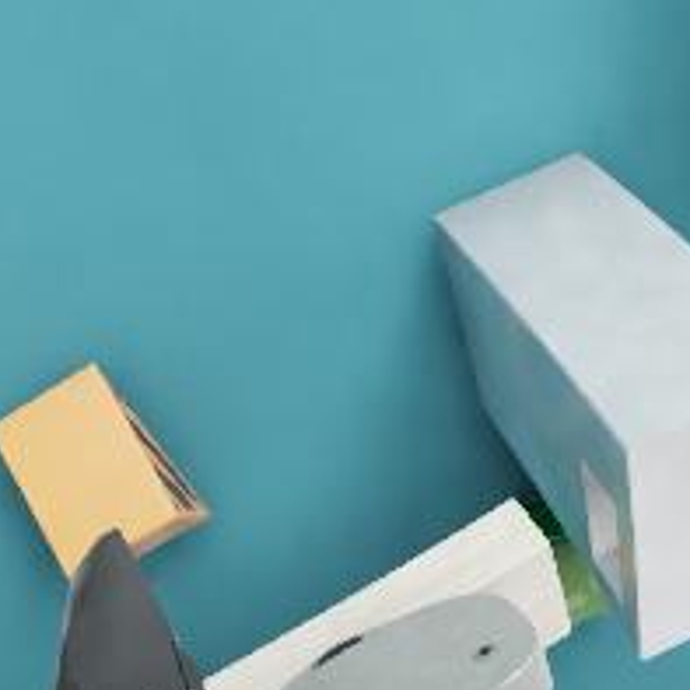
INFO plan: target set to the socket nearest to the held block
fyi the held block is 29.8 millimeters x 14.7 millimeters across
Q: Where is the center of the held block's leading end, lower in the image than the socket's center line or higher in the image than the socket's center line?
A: Lower
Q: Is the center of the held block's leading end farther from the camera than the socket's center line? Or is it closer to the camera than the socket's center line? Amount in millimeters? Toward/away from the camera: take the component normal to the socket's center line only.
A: Can't tell exactly from this view: somewhere between 6.0 mm closer and 7.0 mm farther. A closer look or another angle would help.
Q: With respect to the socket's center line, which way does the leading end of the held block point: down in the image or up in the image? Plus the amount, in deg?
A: Up, 7.7 degrees
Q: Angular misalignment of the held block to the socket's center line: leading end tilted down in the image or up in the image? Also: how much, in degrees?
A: Up, 7.7 degrees
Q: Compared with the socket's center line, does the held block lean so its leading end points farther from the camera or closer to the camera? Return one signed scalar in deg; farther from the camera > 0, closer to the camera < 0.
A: 0.3
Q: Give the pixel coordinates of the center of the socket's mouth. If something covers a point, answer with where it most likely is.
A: (603, 533)
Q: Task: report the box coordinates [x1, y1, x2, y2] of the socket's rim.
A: [579, 455, 623, 607]
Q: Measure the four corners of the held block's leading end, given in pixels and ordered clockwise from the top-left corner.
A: (513, 496), (550, 542), (573, 632), (540, 586)
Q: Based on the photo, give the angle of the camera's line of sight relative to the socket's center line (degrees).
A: 75.6 degrees
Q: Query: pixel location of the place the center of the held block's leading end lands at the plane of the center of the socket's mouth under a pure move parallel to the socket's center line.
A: (606, 538)
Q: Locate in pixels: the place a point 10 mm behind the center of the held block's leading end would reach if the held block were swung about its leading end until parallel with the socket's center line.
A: (501, 585)
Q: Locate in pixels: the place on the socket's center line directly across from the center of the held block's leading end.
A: (541, 561)
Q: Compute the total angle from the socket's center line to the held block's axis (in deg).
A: 7.7 degrees
